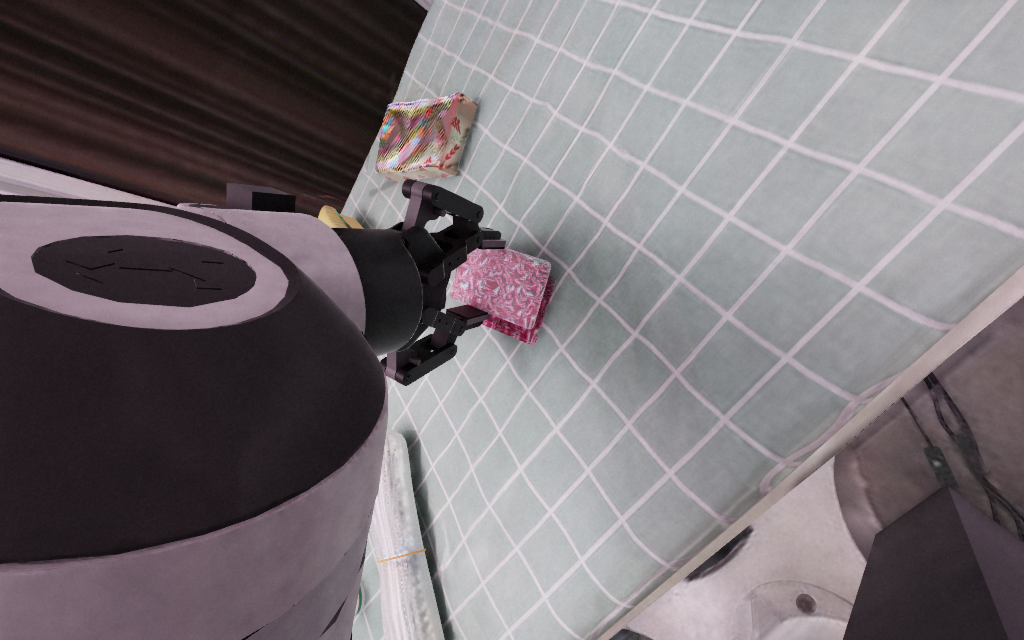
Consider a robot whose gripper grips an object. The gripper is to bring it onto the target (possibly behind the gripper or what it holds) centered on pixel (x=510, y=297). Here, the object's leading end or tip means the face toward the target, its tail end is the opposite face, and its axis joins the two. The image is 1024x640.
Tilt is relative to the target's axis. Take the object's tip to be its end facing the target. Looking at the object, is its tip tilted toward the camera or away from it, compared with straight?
away
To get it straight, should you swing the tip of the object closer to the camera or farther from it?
closer
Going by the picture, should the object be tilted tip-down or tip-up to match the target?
tip-down
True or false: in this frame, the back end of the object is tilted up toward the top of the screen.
False
